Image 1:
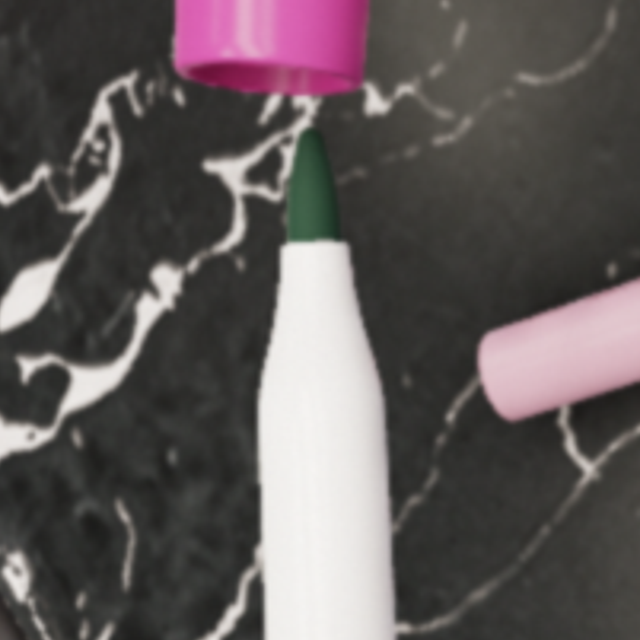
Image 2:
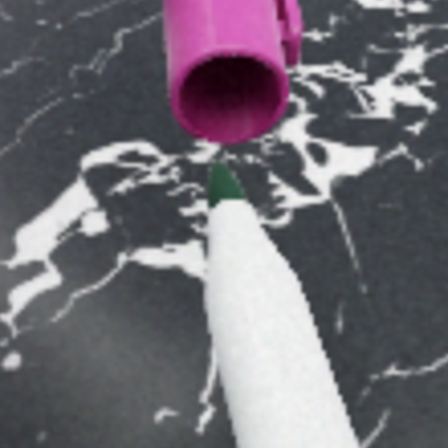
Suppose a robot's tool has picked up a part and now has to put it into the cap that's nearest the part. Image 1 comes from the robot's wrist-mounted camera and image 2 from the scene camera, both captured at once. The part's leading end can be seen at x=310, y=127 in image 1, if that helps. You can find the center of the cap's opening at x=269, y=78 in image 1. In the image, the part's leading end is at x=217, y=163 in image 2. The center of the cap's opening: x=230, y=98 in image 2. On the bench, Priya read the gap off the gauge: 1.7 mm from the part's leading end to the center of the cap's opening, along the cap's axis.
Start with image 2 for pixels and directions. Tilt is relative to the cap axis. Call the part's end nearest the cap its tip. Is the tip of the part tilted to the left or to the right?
The tip is tilted to the left.
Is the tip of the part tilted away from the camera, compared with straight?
No
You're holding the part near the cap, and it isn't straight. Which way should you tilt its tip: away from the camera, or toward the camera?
away
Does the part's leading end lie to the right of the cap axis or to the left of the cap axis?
Left
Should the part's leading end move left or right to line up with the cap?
Right
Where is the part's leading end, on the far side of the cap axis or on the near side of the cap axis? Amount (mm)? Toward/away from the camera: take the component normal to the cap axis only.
Far side, 6 mm
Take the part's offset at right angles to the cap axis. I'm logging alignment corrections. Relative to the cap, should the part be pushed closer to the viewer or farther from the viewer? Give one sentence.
It should be pushed closer to the viewer.
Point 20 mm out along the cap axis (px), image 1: x=252, y=434
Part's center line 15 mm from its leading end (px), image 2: x=249, y=286
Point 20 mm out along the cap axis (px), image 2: x=253, y=258
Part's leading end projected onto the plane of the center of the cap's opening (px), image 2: x=215, y=152
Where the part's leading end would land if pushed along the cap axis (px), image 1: x=311, y=97
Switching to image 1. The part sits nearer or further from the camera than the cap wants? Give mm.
Further, 6 mm.
